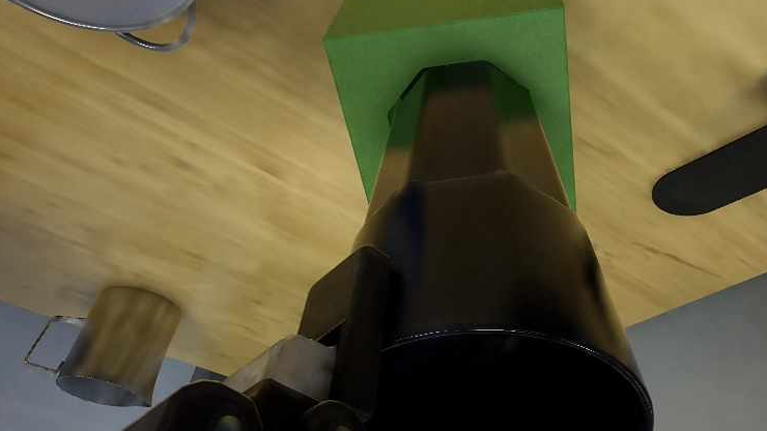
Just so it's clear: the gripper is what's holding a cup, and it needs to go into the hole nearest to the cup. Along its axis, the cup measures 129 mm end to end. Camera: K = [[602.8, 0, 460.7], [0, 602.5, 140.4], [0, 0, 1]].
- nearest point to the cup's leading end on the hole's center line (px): (464, 135)

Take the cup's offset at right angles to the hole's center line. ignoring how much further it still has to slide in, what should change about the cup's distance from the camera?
make it farther

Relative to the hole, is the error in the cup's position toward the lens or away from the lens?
Toward the lens

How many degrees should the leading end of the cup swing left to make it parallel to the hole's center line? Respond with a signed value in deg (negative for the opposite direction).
-1

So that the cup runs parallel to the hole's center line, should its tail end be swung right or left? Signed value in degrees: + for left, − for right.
1

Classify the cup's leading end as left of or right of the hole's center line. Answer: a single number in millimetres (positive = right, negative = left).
0.5

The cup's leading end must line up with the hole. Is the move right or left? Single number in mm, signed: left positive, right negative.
0.5

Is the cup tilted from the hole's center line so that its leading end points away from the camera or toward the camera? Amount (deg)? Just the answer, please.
toward, 4 degrees

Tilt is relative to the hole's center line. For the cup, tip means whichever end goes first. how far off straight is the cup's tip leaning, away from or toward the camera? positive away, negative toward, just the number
-4°
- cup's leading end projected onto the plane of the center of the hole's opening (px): (465, 117)
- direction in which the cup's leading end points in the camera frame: [-0.01, -0.57, 0.82]
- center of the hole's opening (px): (464, 130)
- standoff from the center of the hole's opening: 3.3 mm
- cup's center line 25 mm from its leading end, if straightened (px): (466, 155)
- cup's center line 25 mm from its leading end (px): (467, 159)
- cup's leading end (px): (466, 121)
